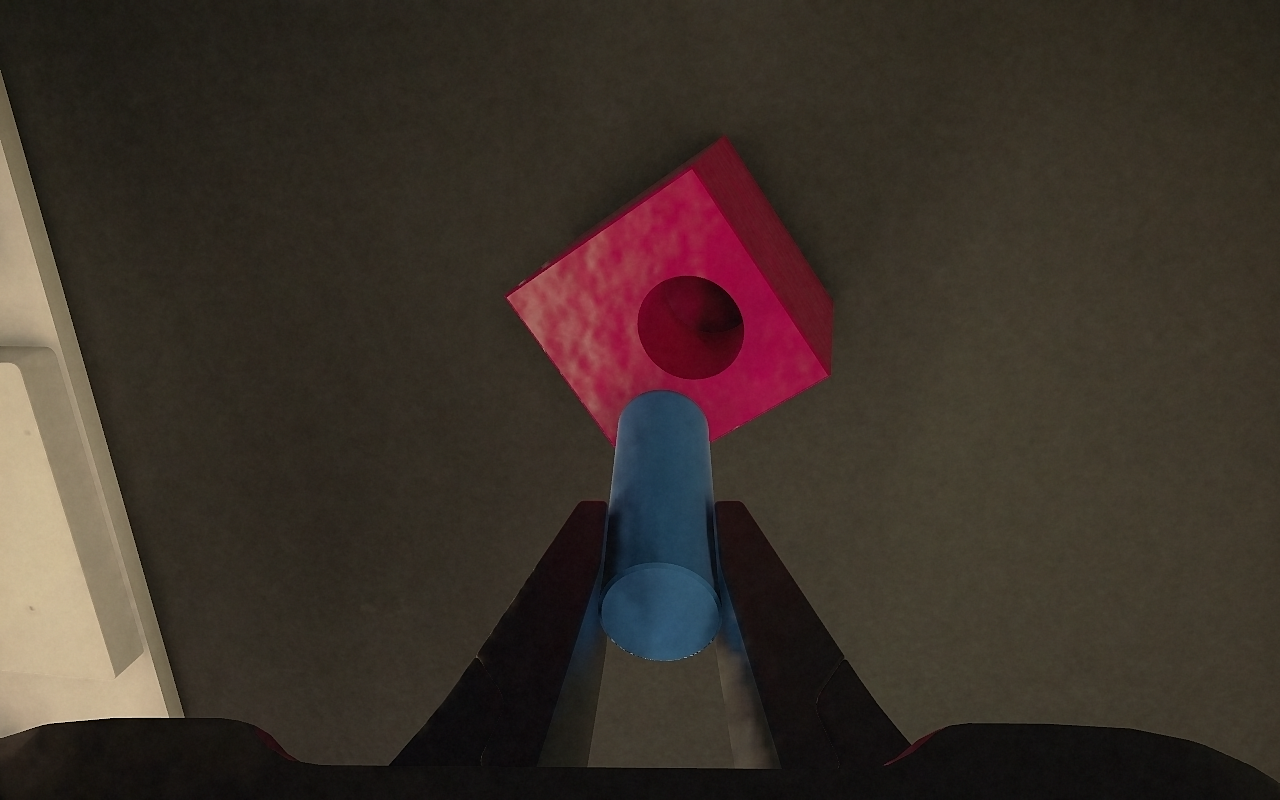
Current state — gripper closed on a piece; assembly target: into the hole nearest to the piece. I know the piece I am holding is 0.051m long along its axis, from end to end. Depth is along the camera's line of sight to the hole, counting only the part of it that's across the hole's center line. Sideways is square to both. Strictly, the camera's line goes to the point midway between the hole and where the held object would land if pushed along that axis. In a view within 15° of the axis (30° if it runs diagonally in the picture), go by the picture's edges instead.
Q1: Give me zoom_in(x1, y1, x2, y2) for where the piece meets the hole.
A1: zoom_in(320, 90, 900, 670)
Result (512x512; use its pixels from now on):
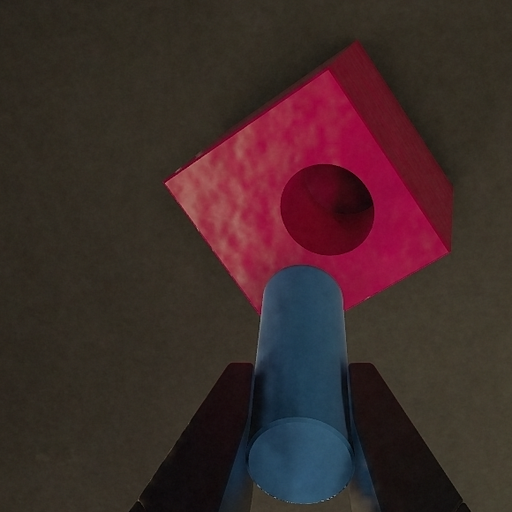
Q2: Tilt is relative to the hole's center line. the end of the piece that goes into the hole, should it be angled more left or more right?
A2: right
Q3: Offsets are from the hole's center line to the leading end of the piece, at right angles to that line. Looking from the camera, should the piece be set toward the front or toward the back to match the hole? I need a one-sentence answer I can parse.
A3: It should be set toward the front.
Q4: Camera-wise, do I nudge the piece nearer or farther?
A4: nearer
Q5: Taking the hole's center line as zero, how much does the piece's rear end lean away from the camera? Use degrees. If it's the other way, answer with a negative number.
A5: +1
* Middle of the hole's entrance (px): [326, 210]
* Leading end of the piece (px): [302, 299]
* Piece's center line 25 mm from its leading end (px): [301, 367]
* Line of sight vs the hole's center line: 19°
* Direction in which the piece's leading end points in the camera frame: [0.03, -0.45, 0.89]
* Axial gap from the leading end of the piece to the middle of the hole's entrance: 20 mm
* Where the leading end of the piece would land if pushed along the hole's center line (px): [318, 264]
